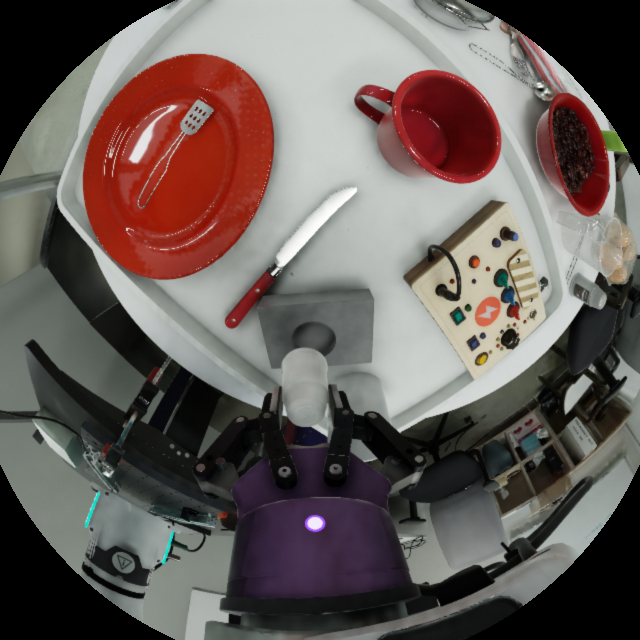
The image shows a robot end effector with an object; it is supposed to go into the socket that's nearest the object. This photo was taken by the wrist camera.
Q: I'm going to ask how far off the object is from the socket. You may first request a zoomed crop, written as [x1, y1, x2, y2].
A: [220, 270, 400, 450]
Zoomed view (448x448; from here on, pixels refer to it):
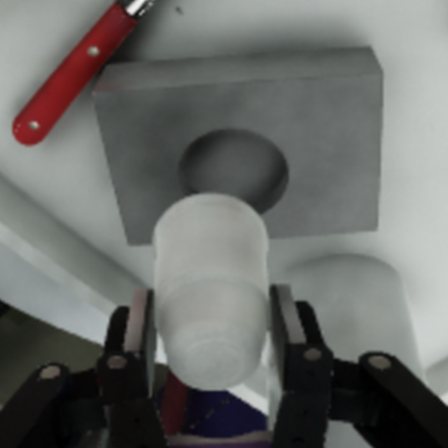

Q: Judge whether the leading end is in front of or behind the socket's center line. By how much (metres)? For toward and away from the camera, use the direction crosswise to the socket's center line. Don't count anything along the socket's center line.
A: Behind, 0.0096 m

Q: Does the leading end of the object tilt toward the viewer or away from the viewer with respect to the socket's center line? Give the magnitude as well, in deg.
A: Away, 9°

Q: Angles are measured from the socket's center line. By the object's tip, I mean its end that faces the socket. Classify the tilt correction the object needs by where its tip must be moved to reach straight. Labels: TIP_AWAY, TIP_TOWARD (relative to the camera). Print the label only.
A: TIP_TOWARD

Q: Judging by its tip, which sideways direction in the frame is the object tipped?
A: Left

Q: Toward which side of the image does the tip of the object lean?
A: Left

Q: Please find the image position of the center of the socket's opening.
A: (233, 176)

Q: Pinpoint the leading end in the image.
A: (210, 243)

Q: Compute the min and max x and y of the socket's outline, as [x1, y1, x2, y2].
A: [177, 128, 288, 220]

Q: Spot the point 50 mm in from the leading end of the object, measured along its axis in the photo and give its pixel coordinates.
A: (212, 322)

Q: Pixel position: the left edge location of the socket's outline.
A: (177, 172)

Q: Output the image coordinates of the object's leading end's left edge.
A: (152, 240)

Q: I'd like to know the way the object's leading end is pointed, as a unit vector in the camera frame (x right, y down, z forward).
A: [-0.07, -0.35, 0.94]

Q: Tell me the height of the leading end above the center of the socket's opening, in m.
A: 0.0339 m

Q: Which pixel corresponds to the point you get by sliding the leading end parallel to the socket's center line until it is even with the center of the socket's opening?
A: (214, 193)
